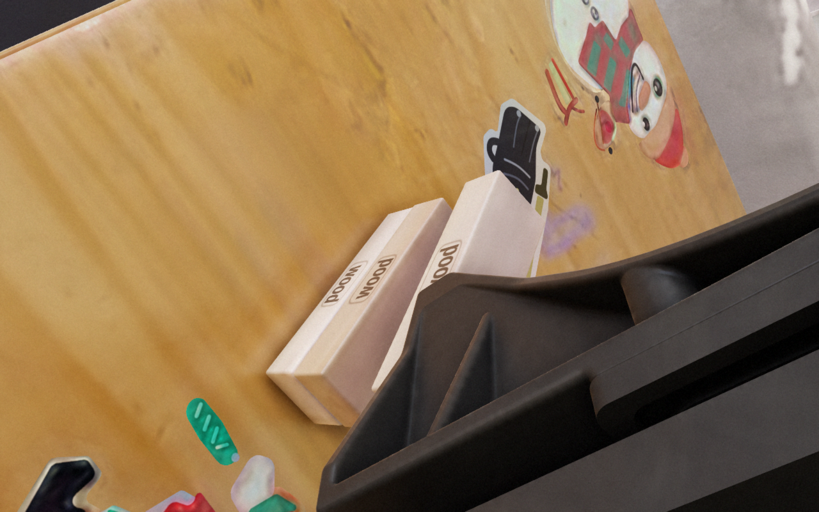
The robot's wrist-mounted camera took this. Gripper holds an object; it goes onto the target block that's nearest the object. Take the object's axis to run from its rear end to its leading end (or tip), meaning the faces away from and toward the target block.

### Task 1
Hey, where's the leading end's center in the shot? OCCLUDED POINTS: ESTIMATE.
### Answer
(449, 300)
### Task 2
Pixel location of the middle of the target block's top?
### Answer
(411, 304)
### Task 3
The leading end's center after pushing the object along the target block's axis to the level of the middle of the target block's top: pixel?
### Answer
(411, 305)
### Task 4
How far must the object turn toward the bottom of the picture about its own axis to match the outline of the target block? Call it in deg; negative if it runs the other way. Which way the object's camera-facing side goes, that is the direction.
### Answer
-7
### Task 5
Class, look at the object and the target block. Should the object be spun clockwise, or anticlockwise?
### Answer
clockwise
